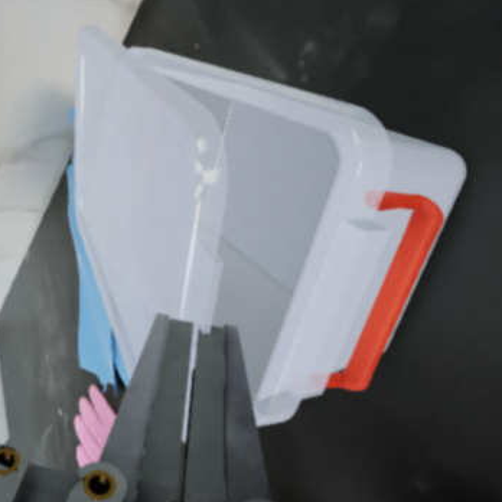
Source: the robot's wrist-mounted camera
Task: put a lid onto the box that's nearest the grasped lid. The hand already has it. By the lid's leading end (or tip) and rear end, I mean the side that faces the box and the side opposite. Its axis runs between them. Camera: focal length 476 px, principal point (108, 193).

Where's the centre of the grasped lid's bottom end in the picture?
(124, 195)

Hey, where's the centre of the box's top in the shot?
(172, 200)

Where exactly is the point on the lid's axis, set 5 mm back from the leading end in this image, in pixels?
(115, 195)

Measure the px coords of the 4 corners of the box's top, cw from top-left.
(113, 41), (406, 128), (271, 467), (82, 228)

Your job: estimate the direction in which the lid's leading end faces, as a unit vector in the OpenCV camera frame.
[0.97, -0.07, 0.22]

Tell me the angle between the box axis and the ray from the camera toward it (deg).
57

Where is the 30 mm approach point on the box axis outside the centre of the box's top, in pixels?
(122, 200)

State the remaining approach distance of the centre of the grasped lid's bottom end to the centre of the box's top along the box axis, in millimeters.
27 mm

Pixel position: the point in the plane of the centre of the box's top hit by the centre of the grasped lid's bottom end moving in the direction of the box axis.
(168, 195)

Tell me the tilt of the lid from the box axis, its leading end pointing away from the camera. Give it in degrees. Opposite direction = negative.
-13

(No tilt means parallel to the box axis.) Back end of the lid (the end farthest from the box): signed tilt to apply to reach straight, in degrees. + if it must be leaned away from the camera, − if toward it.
-13°

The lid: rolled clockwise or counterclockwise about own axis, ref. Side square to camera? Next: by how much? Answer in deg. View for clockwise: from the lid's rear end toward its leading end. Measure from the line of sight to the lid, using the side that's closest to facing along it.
29 deg clockwise

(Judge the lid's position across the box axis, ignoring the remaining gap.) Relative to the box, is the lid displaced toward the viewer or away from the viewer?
Away from the viewer

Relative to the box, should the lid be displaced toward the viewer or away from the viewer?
Toward the viewer

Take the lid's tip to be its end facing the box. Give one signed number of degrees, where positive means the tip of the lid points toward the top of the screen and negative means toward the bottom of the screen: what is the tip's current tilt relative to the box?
4

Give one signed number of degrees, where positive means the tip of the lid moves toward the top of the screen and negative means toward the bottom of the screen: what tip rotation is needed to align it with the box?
-4

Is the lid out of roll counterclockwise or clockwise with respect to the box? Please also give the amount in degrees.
4 deg clockwise
